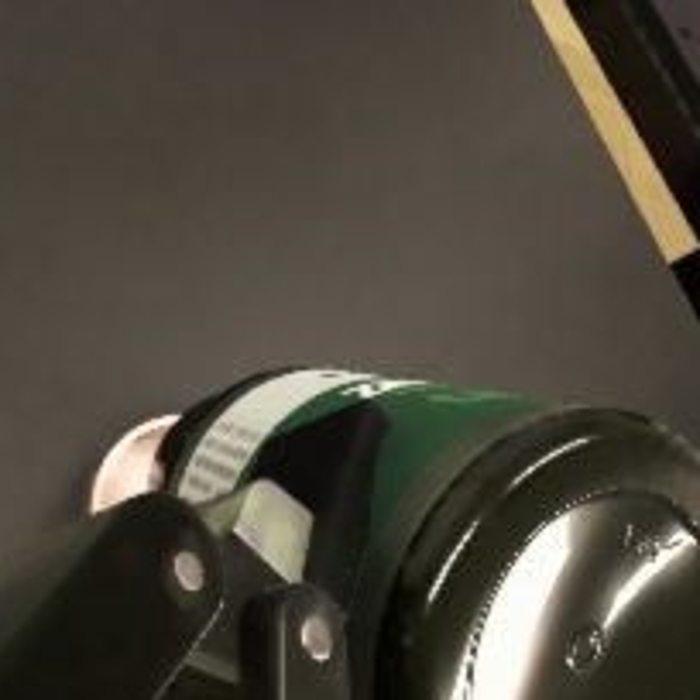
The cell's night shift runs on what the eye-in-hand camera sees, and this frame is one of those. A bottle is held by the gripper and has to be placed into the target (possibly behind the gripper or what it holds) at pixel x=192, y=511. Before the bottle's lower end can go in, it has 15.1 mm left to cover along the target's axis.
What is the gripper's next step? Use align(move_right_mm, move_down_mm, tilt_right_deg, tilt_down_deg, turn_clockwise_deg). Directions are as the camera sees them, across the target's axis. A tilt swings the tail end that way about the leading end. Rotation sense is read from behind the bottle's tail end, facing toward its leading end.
align(-7.1, 4.2, -6, -24, 0)
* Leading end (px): (237, 485)
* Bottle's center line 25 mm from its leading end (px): (284, 507)
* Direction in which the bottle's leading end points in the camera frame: [-0.42, -0.10, 0.90]
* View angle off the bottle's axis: 28°
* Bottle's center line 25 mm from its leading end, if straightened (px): (275, 460)
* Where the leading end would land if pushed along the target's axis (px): (217, 497)
